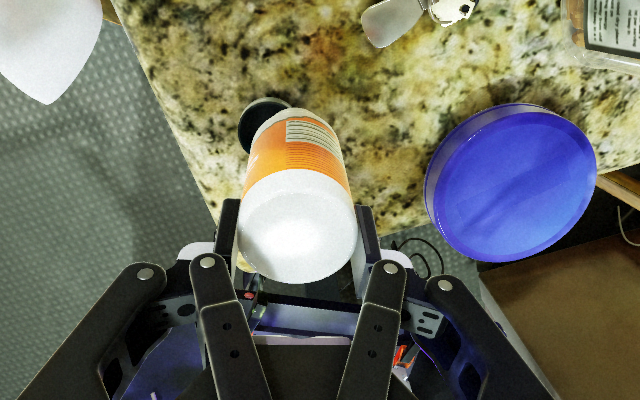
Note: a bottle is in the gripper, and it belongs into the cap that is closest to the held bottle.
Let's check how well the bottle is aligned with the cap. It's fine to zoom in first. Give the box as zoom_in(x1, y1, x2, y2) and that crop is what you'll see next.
zoom_in(200, 100, 400, 300)
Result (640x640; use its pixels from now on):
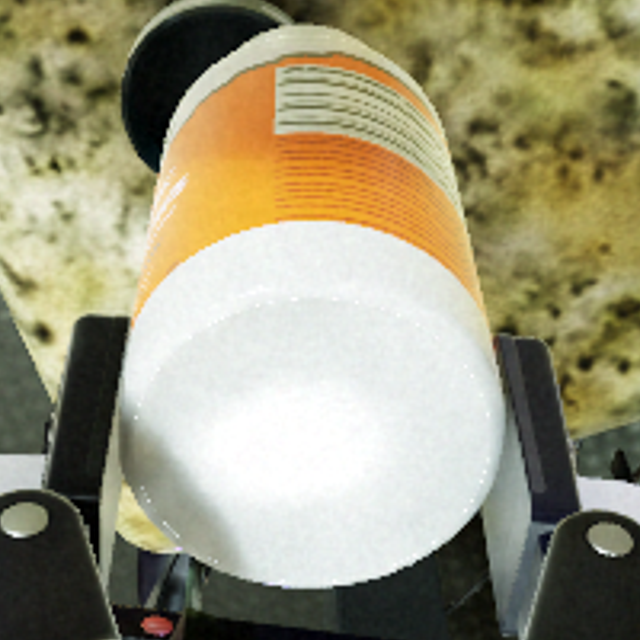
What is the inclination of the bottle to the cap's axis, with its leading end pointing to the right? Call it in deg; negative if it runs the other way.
0
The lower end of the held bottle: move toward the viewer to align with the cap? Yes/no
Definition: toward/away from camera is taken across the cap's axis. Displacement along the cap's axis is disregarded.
No
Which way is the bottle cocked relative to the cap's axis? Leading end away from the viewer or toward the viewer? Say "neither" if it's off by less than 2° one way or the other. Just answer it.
Toward
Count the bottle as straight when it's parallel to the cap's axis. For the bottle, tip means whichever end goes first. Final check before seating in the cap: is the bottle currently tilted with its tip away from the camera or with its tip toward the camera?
It is tilted with its tip 6° toward the camera.
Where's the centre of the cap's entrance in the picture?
(222, 106)
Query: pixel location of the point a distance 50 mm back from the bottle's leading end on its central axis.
(308, 245)
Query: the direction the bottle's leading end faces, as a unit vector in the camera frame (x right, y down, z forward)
[-0.06, -0.54, 0.84]
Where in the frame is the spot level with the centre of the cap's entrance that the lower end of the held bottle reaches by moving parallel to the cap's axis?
(304, 104)
